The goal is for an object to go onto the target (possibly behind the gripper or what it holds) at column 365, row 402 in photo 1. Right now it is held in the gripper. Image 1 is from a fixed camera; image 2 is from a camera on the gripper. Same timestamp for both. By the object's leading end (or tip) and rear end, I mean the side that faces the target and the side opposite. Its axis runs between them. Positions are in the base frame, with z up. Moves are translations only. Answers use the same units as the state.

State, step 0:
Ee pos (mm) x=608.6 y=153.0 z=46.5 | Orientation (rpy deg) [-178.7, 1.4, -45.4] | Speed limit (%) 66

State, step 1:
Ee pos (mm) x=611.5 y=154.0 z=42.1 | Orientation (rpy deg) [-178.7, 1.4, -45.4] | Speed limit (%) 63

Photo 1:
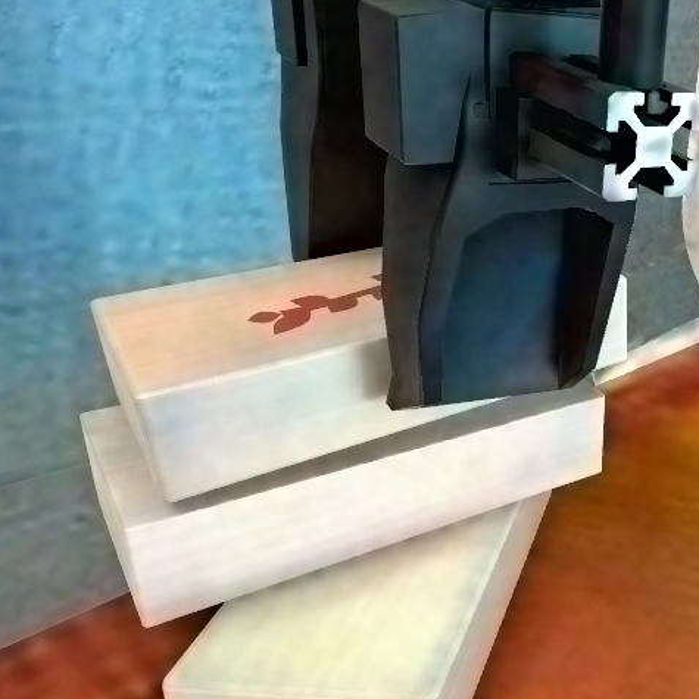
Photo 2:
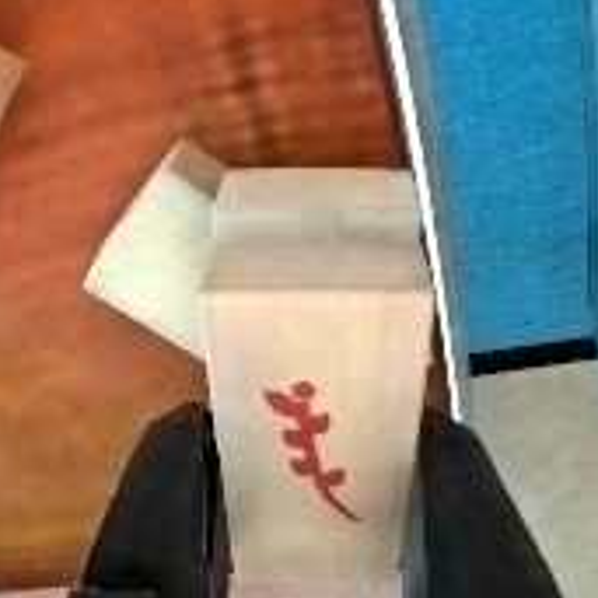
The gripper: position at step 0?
x=608.6 y=153.0 z=46.5
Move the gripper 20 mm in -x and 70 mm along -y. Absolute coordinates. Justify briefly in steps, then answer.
Now at x=611.5 y=154.0 z=42.1
Move by x=-20.0 y=-70.0 z=0.0
x: 611.5 - 20.0 = 591.5
y: 154.0 - 70.0 = 84.0
z: 42.1 + 0.0 = 42.1
=> x=591.5 y=84.0 z=42.1
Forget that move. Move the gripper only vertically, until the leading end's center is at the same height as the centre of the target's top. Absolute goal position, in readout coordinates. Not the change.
x=611.5 y=154.0 z=38.9
